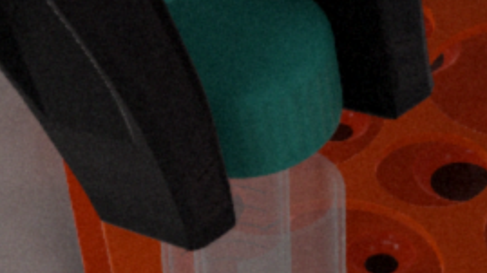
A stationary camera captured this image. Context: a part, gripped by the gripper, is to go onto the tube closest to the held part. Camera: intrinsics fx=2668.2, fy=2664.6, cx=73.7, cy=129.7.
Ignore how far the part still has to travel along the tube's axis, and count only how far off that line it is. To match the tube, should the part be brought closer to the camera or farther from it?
Closer
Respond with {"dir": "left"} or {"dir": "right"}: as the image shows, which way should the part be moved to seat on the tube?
{"dir": "right"}
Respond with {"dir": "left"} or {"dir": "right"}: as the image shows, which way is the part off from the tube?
{"dir": "left"}
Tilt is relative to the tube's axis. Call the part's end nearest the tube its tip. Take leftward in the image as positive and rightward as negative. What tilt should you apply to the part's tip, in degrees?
2.5°
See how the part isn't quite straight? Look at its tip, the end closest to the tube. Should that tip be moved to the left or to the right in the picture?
Left
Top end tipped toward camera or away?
toward
